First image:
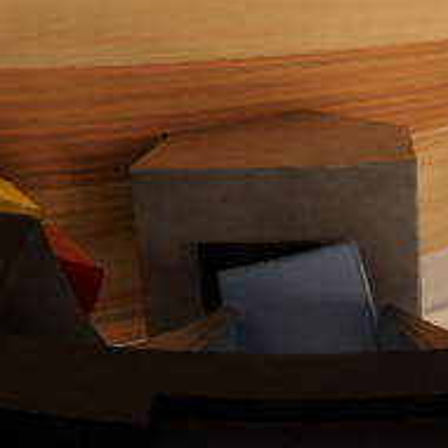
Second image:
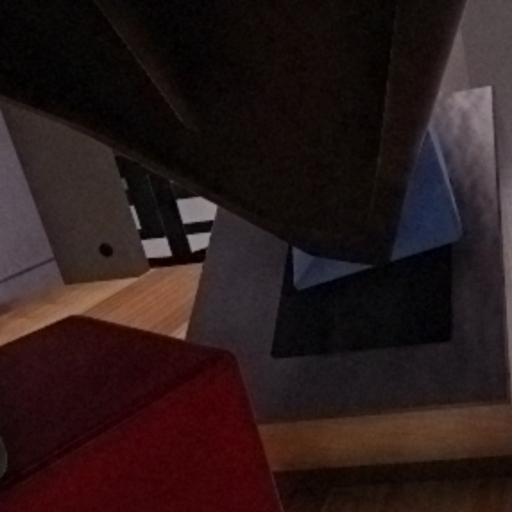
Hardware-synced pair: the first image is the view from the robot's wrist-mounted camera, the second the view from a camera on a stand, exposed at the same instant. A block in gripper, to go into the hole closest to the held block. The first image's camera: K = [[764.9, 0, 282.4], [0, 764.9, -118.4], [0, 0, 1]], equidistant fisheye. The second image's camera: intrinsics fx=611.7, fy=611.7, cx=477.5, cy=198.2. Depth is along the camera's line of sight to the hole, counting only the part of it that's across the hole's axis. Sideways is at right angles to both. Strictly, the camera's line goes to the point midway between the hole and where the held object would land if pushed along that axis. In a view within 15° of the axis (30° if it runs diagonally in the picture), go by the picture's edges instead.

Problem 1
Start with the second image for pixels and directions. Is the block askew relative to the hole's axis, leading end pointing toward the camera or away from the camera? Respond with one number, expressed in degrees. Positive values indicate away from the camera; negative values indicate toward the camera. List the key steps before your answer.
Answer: Leading end at (370, 196)
10 mm back along its center line: (349, 160)
If it were straight, that would be at (348, 163)
The difference has a component of 1.8 px away from the camera
At about 4.59 px/mm, that's 1.8 / 4.59 = 0.4 mm
Its back end leans asin(0.4 / 10) = 2° that way, so its leading end points toward the camera
=> -2
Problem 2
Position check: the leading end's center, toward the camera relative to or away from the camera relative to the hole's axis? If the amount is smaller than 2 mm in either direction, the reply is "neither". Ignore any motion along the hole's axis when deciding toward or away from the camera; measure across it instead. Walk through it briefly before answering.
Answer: The second image: leading end at (370, 196), hole at (365, 262)
The first image: leading end at (303, 312), hole at (252, 303)
Let g be the gap along the axis, d the offset away from the second image's camera, and s the offset to the right in the second image
s ≈ 7.0 mm
In the second image it looks 8.6 mm out along the axis: 0.57 g + 0.82 d - 0.05 s = 8.6
In the first image it looks -1.6 mm out along the axis: 0.44 g - 0.73 d + 0.52 s = -1.6
Solving: g = 2.9 mm, d = 8.9 mm
=> Away
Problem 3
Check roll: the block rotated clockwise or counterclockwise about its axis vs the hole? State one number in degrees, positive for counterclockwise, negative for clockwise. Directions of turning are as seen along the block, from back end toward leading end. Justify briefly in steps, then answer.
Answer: Across its leading end, its midline runs from (293, 220) to (447, 172)
Matched to the hole, that would run from (294, 206) to (449, 186)
So it's rolled about 12° counterclockwise
=> 12
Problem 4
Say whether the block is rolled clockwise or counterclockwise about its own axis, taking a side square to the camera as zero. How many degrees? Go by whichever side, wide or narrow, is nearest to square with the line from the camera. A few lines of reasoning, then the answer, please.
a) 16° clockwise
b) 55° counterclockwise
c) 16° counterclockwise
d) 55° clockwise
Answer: Across its leading end, its midline runs from (293, 220) to (447, 172)
Square to the camera, that would run from (296, 237) to (440, 158)
So it's rolled about 16° clockwise
=> a
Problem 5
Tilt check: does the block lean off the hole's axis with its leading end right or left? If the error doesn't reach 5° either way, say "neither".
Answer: neither
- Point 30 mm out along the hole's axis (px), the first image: (228, 368)
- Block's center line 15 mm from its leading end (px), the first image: (301, 345)
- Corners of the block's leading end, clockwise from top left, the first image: (217, 270), (354, 238), (388, 349), (255, 379)
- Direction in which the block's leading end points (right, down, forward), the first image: [0.05, 0.11, 0.99]
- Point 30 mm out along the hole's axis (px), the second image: (282, 156)
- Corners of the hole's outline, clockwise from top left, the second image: (296, 199), (451, 176), (451, 341), (269, 359)
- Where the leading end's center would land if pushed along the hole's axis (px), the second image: (376, 205)
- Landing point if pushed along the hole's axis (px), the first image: (305, 307)
